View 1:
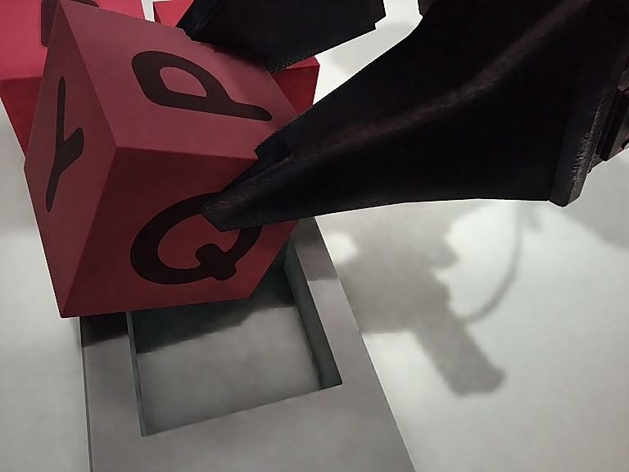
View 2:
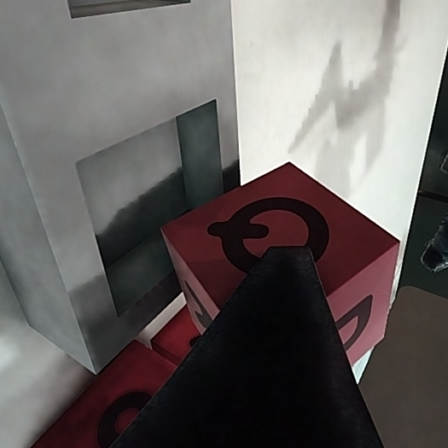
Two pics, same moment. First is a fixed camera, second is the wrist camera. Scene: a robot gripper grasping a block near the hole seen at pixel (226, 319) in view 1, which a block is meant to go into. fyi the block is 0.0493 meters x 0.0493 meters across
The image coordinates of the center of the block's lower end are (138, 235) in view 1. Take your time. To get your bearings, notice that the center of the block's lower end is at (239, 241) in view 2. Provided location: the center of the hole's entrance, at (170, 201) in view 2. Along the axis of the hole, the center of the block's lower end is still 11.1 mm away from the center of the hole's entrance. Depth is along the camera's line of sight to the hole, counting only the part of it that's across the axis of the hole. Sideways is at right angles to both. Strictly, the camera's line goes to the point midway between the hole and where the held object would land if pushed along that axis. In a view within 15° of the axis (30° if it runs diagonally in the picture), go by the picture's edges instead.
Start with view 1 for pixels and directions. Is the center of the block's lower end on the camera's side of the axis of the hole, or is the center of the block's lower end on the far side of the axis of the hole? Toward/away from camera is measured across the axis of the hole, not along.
Far side
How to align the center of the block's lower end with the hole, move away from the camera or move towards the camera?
Towards
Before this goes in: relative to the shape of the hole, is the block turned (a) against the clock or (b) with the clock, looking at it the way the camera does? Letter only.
a
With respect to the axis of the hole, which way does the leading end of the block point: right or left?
Left
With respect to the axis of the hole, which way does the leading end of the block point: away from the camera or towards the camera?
Towards
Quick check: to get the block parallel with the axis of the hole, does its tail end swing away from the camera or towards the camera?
Towards
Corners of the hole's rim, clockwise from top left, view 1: (119, 260), (289, 232), (343, 384), (141, 437)
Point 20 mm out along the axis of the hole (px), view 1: (227, 281)
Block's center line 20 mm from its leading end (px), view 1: (160, 181)
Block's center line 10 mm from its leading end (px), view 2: (255, 258)
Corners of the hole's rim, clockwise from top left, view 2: (74, 162), (216, 98), (226, 223), (118, 318)
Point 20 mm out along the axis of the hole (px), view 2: (222, 220)
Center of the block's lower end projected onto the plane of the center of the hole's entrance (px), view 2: (215, 232)
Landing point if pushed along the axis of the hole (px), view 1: (143, 258)
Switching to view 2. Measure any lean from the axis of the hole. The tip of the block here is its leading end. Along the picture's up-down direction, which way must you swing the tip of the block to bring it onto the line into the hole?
Downward
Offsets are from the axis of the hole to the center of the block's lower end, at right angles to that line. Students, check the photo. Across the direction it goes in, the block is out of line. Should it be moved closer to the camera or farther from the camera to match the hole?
Closer
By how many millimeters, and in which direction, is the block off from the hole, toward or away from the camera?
31.2 mm away from the camera
